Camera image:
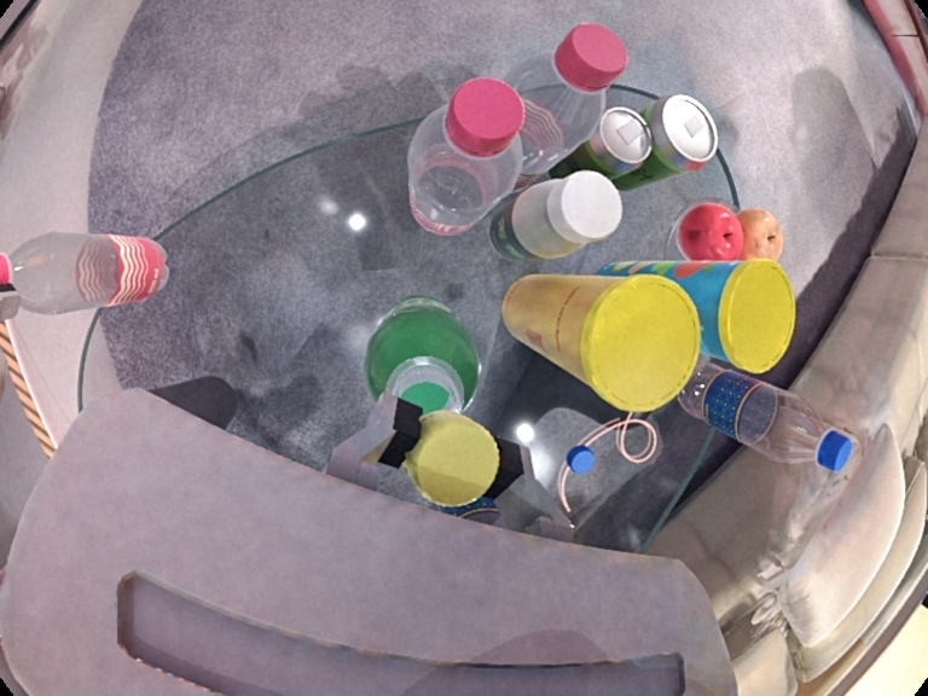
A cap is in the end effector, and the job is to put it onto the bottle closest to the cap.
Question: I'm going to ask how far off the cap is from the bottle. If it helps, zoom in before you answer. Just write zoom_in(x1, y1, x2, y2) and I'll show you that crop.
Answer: zoom_in(350, 300, 580, 530)
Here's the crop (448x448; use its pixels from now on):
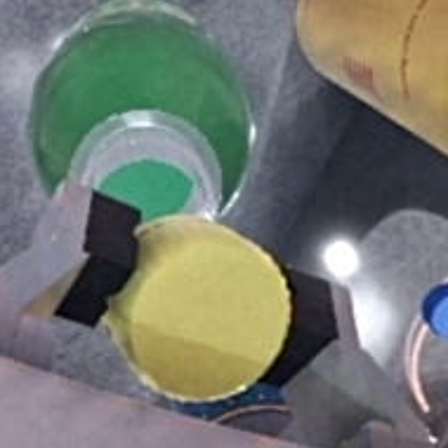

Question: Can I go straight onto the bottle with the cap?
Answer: No. Tilt the cap's tail end 12° to the left and 9° away from the viewer, pivoting on its leading end. Move the cap 4 mm to the left and 15 mm toward the viewer. Then guide it straight on.
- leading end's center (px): [180, 294]
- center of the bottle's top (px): [147, 214]
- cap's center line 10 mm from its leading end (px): [195, 308]
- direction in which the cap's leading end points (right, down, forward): [-0.31, 0.00, 0.95]
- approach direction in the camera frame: [-0.12, -0.18, 0.98]
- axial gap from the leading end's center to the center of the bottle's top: 6 mm
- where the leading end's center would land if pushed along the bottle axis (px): [178, 281]
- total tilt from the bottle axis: 15°
